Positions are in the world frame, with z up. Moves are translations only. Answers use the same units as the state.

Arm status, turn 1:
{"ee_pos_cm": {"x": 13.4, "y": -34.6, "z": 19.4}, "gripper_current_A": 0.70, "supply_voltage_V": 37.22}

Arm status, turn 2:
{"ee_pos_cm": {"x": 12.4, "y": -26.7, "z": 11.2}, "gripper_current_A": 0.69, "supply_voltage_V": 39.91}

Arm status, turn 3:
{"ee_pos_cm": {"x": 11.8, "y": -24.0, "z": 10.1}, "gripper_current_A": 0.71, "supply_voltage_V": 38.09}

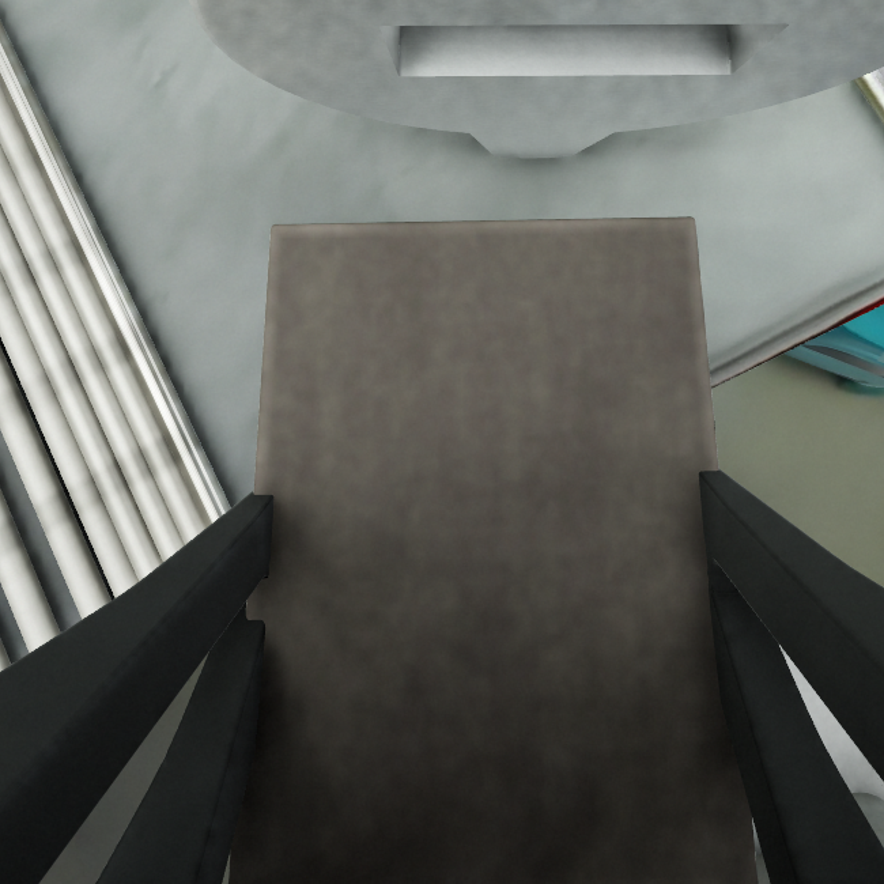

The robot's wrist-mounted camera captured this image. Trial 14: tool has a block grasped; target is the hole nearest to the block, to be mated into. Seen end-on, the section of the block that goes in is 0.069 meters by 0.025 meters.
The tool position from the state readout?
{"x": 11.8, "y": -24.0, "z": 10.1}
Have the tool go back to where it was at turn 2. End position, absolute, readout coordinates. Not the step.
{"x": 12.4, "y": -26.7, "z": 11.2}
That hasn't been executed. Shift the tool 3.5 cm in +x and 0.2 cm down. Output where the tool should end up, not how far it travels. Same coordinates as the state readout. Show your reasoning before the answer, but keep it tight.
Now at {"x": 11.8, "y": -24.0, "z": 10.1}
Move by {"x": 3.5, "y": 0.0, "z": -0.2}
x: 11.8 + 3.5 = 15.3
y: -24.0 + 0.0 = -24.0
z: 10.1 - 0.2 = 9.9
Final answer: {"x": 15.3, "y": -24.0, "z": 9.9}
